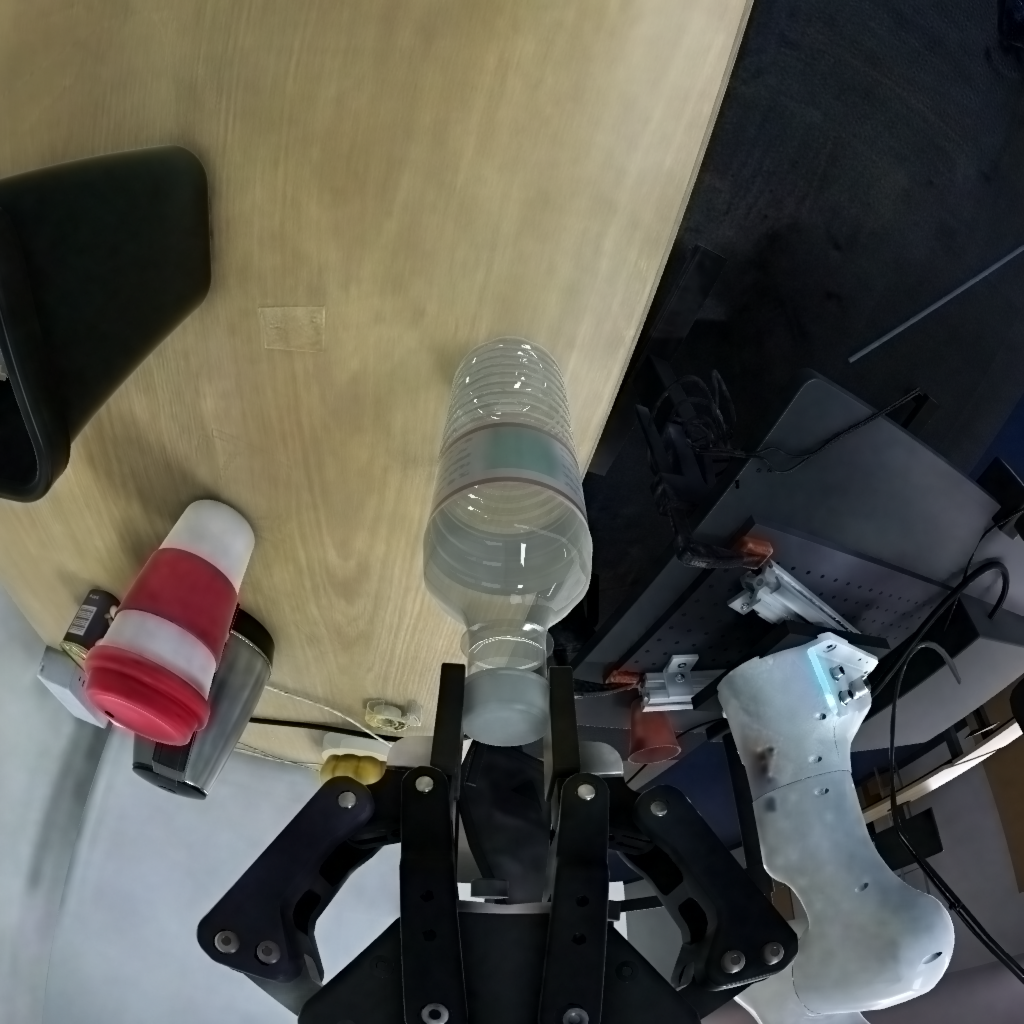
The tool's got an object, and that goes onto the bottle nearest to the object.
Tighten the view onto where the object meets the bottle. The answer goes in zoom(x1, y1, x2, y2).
zoom(410, 610, 580, 780)
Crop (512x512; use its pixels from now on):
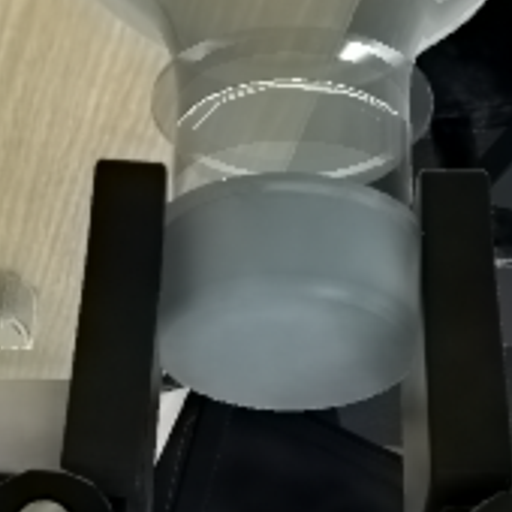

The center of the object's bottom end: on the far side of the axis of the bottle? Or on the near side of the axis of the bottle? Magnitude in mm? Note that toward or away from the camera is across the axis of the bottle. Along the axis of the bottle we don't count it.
Near side, 0.3 mm

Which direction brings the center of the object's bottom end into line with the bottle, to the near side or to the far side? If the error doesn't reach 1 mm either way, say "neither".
neither

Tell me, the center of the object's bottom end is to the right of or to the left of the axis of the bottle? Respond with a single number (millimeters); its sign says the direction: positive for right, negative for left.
-0.4

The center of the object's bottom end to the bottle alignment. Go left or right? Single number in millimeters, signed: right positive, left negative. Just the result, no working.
0.4

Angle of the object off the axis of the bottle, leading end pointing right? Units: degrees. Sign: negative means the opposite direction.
1

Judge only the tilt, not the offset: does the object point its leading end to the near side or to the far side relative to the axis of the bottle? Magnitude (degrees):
Far side, 6 degrees

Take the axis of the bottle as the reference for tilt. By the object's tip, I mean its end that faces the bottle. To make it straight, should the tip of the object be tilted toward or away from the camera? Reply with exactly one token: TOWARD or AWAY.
TOWARD

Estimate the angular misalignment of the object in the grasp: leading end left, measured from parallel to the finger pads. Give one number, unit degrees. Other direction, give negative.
0

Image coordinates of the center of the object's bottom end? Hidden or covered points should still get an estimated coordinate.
[287, 251]

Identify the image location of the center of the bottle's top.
[292, 142]

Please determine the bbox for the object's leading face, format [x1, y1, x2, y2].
[144, 170, 431, 320]

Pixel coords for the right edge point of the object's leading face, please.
[431, 252]

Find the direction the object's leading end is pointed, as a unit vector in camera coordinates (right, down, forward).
[0.01, -0.61, 0.79]

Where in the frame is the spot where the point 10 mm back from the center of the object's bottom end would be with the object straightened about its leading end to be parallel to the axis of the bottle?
[287, 339]

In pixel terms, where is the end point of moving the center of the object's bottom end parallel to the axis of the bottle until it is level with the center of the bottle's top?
[288, 140]

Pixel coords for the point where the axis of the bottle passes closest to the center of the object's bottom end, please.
[291, 252]
